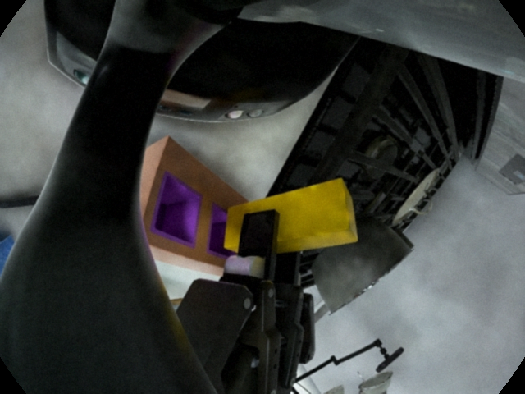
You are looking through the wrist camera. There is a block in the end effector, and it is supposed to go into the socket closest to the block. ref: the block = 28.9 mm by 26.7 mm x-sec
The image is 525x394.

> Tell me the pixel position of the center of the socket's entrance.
[224, 233]

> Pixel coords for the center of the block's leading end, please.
[237, 232]

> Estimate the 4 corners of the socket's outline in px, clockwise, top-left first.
[214, 206], [236, 220], [233, 258], [208, 249]

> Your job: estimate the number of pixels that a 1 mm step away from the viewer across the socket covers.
0.8

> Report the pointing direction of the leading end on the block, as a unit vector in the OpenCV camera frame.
[-0.84, 0.23, 0.49]

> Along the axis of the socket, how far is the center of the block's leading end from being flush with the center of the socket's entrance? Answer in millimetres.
7.5 mm

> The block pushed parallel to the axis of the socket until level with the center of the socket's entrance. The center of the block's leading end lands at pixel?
[229, 233]

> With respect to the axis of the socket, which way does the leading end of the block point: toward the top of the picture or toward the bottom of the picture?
down

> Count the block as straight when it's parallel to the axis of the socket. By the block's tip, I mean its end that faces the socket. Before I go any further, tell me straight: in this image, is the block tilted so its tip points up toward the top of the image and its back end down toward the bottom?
No

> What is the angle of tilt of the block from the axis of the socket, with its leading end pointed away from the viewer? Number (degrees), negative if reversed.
6

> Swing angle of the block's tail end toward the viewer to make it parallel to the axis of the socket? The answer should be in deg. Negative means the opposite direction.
-6

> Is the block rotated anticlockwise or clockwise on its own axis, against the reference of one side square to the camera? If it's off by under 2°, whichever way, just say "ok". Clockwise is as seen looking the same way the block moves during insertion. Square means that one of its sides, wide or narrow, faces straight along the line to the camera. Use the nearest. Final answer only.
clockwise

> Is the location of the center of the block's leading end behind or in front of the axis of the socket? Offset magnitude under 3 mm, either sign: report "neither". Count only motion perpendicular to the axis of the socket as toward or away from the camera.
behind

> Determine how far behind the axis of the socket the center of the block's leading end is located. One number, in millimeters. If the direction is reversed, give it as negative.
6.1

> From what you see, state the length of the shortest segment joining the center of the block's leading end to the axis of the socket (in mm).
6.2
